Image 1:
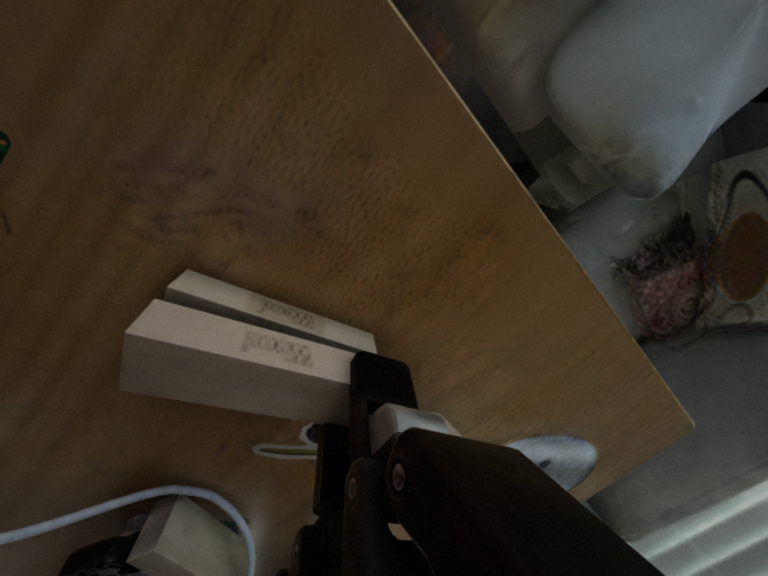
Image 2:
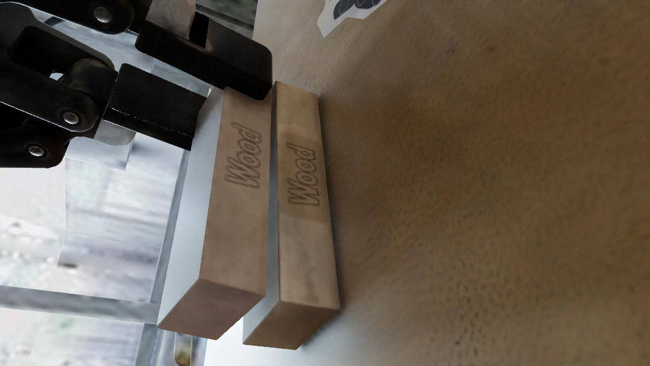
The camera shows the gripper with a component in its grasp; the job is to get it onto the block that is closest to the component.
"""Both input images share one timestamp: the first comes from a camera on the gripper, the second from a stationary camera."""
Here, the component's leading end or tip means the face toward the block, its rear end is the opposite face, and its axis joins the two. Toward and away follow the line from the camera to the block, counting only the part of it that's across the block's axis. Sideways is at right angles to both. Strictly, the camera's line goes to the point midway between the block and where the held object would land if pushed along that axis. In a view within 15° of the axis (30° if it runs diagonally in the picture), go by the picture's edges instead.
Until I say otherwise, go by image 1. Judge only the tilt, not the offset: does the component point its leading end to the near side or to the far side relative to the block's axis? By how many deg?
8.1° to the near side
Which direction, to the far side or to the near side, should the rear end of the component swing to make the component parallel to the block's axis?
Near side
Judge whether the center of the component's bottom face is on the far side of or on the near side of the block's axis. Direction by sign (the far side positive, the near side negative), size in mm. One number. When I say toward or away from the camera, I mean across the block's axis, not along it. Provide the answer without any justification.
-0.2
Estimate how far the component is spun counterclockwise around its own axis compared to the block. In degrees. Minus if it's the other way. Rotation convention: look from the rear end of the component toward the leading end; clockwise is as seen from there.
1.1
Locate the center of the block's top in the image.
(273, 350)
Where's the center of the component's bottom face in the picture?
(272, 356)
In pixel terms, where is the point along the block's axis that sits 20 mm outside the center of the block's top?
(261, 392)
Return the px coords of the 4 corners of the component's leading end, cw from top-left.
(154, 297), (381, 359), (354, 397), (146, 352)
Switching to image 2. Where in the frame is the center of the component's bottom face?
(248, 192)
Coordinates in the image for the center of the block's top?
(260, 195)
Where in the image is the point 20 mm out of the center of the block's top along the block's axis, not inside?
(188, 178)
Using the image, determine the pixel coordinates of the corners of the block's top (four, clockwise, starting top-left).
(276, 78), (280, 301), (241, 347), (248, 132)
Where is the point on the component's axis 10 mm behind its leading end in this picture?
(214, 180)
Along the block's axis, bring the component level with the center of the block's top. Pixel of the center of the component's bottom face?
(260, 195)
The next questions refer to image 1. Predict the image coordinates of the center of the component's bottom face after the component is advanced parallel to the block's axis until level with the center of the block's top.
(274, 350)
